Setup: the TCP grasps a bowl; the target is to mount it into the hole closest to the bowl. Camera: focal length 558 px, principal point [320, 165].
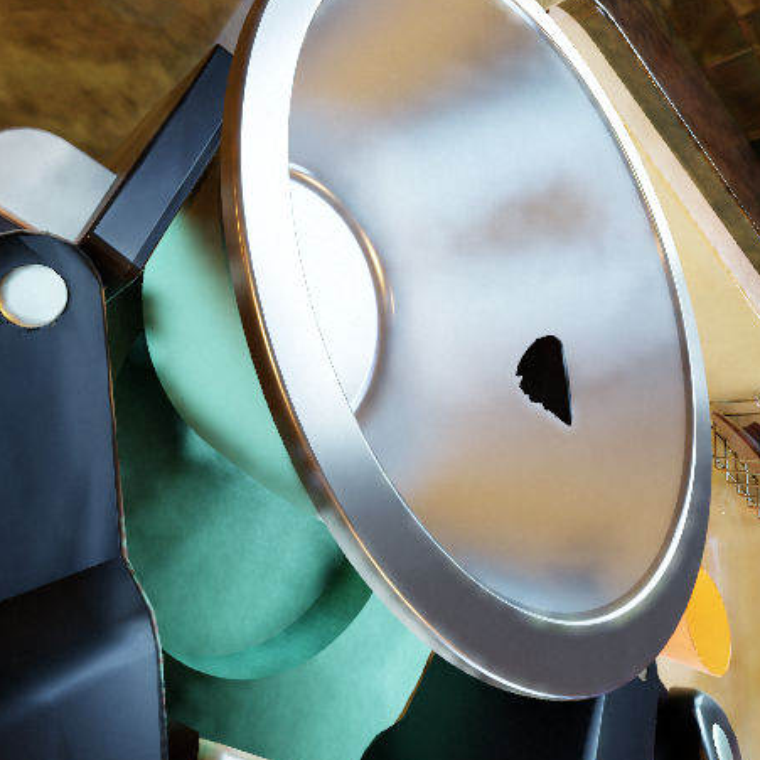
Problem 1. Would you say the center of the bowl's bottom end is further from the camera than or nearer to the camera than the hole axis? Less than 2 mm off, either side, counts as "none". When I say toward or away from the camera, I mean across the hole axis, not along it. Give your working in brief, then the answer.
Leading end at [281, 299], hole at [282, 438]
Gap along the axis ≈ 0.4 mm
Pushed straight in, it lands at [280, 300]
Its miss has a component of 11.6 px further from the camera
Scale that way ≈ 4.27 px/mm
Offset = 11.6 / 4.27 = 2.7 mm
=> Further
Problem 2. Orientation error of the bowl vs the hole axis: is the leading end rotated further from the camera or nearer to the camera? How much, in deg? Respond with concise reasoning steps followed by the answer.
Leading end at [281, 299]
50 mm back along its center line: [490, 240]
If it were straight, that would be at [489, 240]
The difference has a component of 1.1 px further from the camera
At about 4.21 px/mm, that's 1.1 / 4.21 = 0.3 mm
Its rear end leans asin(0.3 / 50) = 0° that way
=> 0°
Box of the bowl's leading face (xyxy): [140, 163, 385, 464]
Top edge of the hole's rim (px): [265, 257]
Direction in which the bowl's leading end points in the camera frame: [-0.63, 0.33, 0.70]
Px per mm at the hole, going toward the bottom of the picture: 6.0
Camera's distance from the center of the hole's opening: 11.4 cm
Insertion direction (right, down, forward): [-0.62, 0.33, 0.71]
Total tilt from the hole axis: 0°
